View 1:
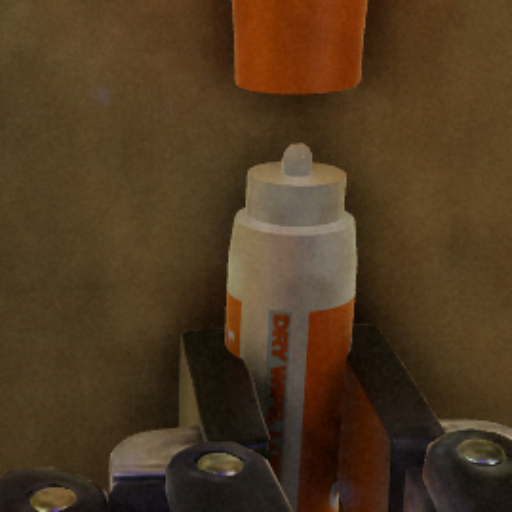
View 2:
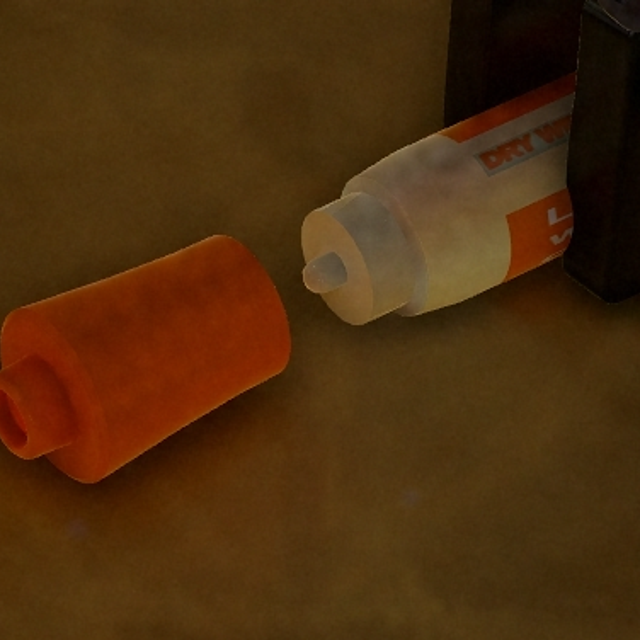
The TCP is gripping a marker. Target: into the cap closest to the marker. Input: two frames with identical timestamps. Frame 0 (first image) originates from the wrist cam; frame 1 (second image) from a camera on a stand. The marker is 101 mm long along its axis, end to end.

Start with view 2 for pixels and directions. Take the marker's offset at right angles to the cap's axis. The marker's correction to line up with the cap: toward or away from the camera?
Toward

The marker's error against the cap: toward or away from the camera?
Away

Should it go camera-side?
Yes.

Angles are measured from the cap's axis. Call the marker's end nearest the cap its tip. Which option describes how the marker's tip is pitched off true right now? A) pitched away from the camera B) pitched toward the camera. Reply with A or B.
A

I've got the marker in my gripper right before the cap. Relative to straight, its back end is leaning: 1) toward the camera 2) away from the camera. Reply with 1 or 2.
1

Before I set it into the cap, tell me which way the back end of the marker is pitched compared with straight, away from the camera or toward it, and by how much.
Toward the camera by 2°
